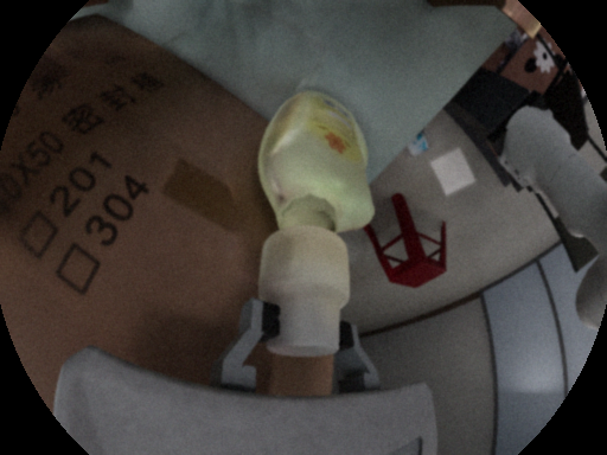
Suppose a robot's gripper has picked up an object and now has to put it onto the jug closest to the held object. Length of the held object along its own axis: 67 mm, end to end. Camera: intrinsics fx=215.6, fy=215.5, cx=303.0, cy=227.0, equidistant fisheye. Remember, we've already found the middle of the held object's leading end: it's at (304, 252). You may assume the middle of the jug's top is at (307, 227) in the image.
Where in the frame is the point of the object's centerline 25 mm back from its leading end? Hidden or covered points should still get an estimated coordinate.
(304, 284)
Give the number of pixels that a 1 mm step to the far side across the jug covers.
0.7
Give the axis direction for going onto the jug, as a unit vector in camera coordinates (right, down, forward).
[0.09, -0.77, 0.63]
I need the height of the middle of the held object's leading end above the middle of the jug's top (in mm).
37.7 mm
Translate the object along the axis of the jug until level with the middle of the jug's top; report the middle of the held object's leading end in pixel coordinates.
(308, 212)
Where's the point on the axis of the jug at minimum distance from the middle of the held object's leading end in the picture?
(303, 265)
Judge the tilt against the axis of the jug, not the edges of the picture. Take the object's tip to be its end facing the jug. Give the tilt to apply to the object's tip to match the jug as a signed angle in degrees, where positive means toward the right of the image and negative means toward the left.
+3.7°
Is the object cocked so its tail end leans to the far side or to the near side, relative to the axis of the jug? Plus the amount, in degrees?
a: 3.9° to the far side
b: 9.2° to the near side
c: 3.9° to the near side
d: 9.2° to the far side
c
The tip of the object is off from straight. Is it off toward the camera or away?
away
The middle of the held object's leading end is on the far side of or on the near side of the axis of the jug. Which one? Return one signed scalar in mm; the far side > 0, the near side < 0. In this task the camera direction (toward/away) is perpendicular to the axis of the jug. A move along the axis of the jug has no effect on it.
-18.8
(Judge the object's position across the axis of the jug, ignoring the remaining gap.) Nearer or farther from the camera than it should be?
nearer
